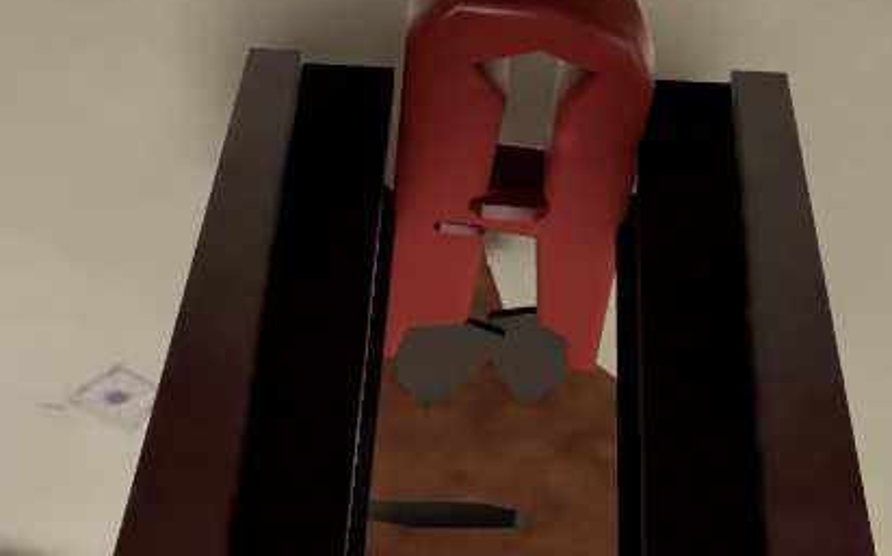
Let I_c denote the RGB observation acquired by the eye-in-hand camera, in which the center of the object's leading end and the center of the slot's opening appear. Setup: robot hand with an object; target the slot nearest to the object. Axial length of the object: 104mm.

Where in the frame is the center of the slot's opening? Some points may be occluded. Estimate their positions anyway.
[441, 515]

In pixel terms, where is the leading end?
[473, 407]

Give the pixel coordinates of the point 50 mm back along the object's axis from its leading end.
[499, 268]

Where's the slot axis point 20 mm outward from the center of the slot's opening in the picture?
[454, 430]

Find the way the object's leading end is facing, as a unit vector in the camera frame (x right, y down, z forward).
[-0.01, 0.42, 0.91]

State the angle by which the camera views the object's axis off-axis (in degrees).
16°

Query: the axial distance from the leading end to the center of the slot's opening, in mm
17.6 mm

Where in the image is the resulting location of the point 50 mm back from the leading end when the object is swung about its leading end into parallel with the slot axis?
[520, 132]

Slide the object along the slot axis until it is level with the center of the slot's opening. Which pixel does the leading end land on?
[461, 482]

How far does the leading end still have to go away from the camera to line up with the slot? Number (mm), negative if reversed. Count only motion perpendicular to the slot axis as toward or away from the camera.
-5.4

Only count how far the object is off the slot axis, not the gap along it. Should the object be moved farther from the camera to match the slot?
No

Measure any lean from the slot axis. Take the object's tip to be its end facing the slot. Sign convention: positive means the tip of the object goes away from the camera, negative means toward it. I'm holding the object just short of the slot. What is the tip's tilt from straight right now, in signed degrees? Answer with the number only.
19

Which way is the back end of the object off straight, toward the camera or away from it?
Toward the camera, by 19°.
